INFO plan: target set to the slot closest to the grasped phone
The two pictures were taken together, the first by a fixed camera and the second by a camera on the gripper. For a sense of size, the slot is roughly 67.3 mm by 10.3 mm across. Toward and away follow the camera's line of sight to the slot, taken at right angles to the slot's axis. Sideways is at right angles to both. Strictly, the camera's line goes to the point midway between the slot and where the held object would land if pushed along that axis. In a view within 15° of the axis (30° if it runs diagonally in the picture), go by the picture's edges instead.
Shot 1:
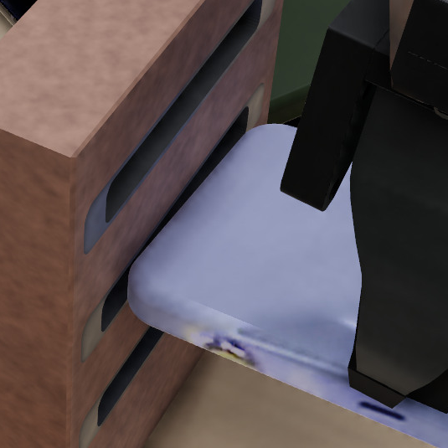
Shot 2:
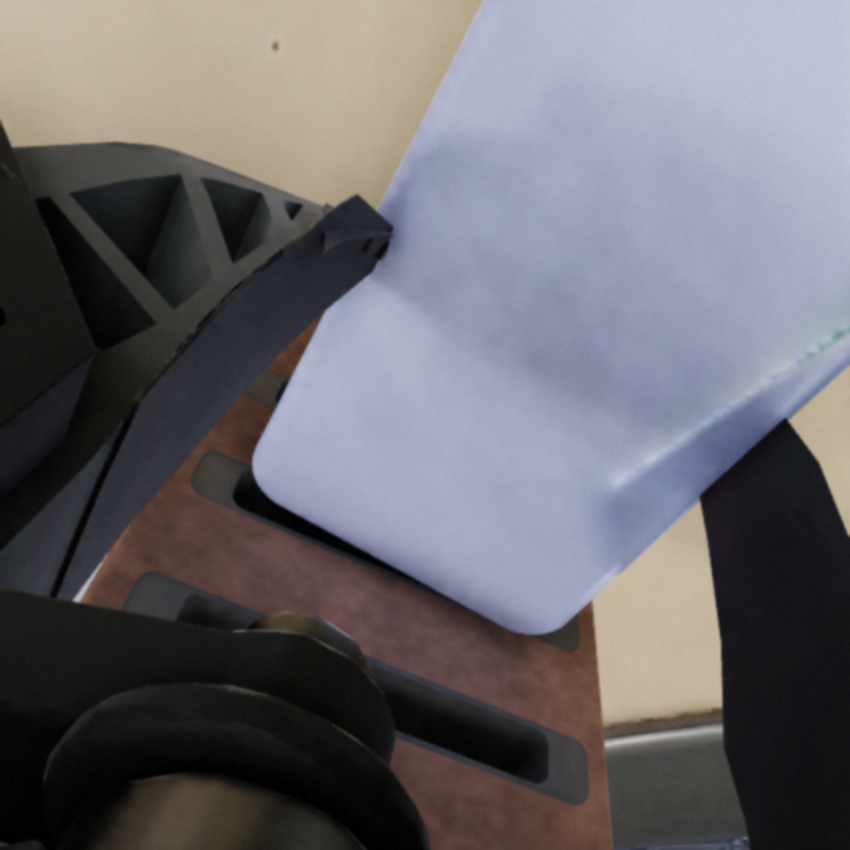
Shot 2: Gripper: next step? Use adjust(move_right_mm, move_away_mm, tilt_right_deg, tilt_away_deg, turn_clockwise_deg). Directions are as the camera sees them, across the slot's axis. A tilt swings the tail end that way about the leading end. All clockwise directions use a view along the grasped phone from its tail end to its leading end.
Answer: adjust(-0.2, 2.6, -2, 3, -6)
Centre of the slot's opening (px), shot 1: (179, 212)
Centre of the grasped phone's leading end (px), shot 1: (189, 205)
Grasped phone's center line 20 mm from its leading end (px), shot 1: (276, 238)
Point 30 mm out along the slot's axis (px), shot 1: (311, 266)
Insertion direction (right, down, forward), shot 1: [-0.86, -0.35, 0.37]
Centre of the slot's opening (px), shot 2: (396, 553)
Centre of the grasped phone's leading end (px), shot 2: (396, 556)
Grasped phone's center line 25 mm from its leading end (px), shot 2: (459, 475)
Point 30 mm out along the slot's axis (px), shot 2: (470, 449)
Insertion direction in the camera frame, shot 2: [-0.44, 0.70, 0.56]
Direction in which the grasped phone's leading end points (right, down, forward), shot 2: [-0.45, 0.66, 0.60]
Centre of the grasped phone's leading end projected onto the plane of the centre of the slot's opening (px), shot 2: (392, 561)
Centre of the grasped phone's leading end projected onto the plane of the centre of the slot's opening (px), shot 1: (181, 202)
